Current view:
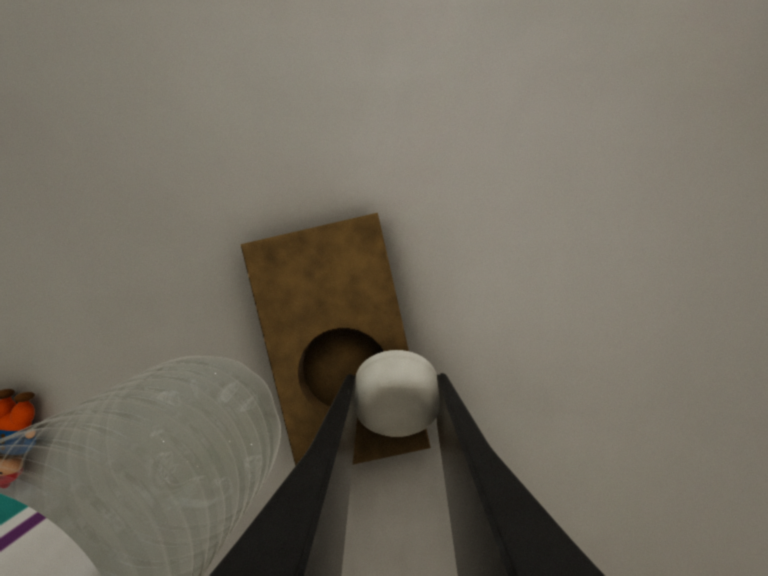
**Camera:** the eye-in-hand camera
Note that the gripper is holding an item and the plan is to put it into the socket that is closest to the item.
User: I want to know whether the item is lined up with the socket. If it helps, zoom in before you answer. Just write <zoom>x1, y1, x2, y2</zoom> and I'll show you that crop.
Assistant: <zoom>330, 240, 620, 530</zoom>
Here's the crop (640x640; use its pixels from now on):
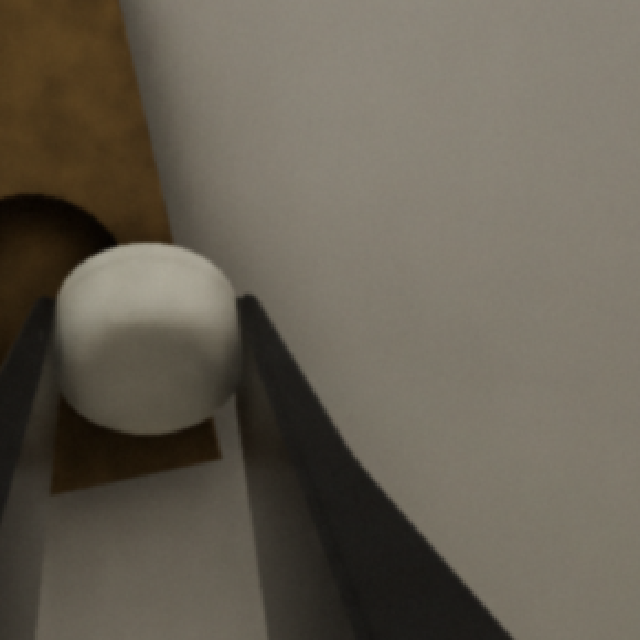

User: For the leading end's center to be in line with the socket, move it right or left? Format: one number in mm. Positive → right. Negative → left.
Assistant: -19.0

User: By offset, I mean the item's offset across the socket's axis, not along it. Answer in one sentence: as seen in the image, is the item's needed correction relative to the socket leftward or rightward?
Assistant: Its needed correction is leftward.

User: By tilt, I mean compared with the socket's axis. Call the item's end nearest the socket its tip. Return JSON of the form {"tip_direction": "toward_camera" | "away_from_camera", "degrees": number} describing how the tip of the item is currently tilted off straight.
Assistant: {"tip_direction": "toward_camera", "degrees": 26}

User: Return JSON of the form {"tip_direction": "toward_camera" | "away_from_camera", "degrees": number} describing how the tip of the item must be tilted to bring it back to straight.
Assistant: {"tip_direction": "away_from_camera", "degrees": 26}

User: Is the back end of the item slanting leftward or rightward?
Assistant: It slants rightward.

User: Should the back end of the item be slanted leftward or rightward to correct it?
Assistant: It should be slanted leftward.
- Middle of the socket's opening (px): (30, 294)
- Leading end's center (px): (145, 314)
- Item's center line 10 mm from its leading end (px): (147, 363)
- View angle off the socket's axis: 18°
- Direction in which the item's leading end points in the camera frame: [0.01, -0.49, 0.87]
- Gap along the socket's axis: 8.7 mm
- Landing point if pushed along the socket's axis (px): (144, 297)
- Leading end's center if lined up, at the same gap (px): (23, 311)
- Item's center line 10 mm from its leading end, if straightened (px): (147, 336)
